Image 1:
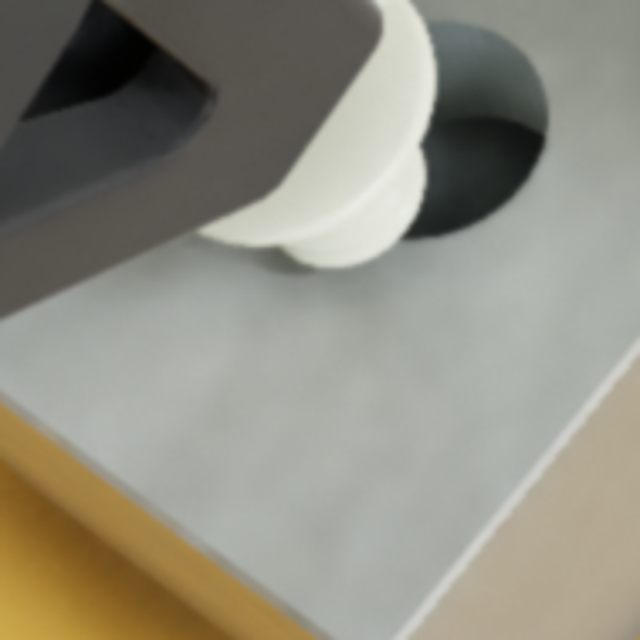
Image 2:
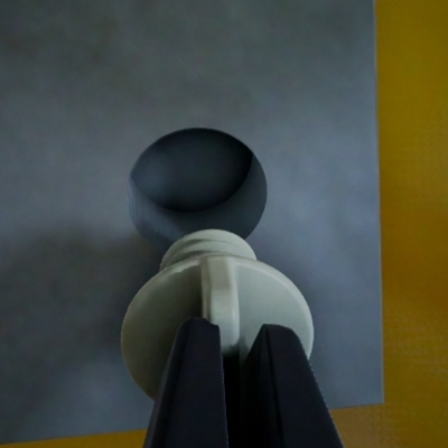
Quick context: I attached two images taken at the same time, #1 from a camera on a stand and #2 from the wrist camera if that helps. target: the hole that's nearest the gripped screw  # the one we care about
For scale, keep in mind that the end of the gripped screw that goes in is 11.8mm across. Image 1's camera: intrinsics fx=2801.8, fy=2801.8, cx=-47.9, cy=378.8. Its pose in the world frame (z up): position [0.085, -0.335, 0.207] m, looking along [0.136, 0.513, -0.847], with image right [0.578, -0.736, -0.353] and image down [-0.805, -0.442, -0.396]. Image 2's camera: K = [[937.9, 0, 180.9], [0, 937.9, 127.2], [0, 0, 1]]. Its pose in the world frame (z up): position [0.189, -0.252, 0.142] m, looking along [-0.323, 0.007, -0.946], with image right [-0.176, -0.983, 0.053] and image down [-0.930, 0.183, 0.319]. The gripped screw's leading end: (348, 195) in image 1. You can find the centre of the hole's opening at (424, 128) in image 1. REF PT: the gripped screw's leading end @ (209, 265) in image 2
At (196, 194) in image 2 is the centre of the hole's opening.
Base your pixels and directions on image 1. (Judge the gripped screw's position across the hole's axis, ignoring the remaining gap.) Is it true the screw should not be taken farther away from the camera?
No
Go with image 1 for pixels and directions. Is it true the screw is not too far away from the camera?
Yes
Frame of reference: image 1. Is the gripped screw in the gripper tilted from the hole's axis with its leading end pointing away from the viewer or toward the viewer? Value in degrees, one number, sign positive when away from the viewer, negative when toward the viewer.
1
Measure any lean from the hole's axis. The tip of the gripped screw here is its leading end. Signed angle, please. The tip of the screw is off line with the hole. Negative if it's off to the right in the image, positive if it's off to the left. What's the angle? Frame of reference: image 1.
-4°
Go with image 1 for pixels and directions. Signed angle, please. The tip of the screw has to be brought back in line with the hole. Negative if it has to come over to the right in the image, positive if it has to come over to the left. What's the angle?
4°
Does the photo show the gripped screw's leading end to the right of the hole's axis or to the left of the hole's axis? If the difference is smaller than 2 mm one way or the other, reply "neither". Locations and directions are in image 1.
Left
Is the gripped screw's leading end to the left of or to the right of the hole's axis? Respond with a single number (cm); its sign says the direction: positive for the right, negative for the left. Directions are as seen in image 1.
-0.66
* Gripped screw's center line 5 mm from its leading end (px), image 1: (326, 164)
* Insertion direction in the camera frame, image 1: [0.35, 0.40, 0.85]
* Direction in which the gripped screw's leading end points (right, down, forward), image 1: [0.41, 0.35, 0.84]
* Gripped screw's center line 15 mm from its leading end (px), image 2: (219, 340)
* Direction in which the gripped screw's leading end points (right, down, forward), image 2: [-0.05, -0.39, 0.92]
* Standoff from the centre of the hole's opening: 0.35 cm
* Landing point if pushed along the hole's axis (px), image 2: (206, 252)
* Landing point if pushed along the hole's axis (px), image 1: (360, 218)
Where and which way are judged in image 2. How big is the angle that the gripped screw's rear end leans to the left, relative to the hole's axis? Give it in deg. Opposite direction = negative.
1
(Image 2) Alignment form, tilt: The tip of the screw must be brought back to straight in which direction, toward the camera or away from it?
The tip must be brought back 4° away from the camera.
